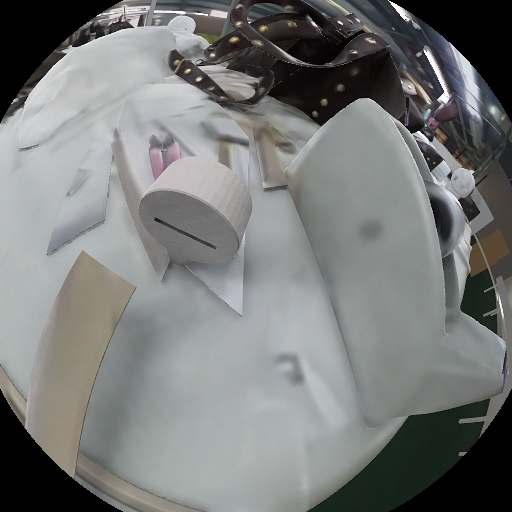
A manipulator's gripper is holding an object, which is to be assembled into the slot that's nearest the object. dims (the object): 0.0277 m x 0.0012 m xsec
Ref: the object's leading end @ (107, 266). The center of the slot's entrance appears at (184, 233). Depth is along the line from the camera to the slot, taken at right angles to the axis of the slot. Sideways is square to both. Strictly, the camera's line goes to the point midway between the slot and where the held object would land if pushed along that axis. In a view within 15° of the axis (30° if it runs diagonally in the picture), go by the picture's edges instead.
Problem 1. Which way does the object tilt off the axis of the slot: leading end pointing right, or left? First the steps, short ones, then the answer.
Leading end at (107, 266)
30 mm back along its center line: (73, 340)
If it were straight, that would be at (74, 343)
The difference has a component of 2.8 px left
At about 2.8 px/mm, that's 2.8 / 2.8 = 1.0 mm
Its back end leans asin(1.0 / 30) = 2° that way, so its leading end points right
Final answer: Right

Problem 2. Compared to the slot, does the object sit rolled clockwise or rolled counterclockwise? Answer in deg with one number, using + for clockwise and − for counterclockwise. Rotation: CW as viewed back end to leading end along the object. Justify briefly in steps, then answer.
Across its leading end, its midline runs from (83, 250) to (137, 284)
Matched to the slot, that would run from (81, 249) to (138, 285)
So it's rolled about 5° counterclockwise
Final answer: -5

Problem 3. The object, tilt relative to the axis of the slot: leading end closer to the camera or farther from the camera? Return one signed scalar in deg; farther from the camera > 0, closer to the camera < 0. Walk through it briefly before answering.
If it were straight, the object would be seen about 79° from end-on
It's seen about 84° from end-on
Its back end leans 84 - 79 = 5° farther from the camera, so its leading end points closer to the camera
Final answer: -5

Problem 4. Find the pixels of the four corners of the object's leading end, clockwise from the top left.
(82, 249), (137, 284), (138, 284), (83, 251)

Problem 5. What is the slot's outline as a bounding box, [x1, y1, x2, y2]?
[154, 216, 217, 249]

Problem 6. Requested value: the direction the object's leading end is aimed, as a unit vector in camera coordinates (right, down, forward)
[0.31, -0.82, 0.48]

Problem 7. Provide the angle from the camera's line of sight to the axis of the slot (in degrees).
60°

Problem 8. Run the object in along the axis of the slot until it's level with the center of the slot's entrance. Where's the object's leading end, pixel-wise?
(142, 211)
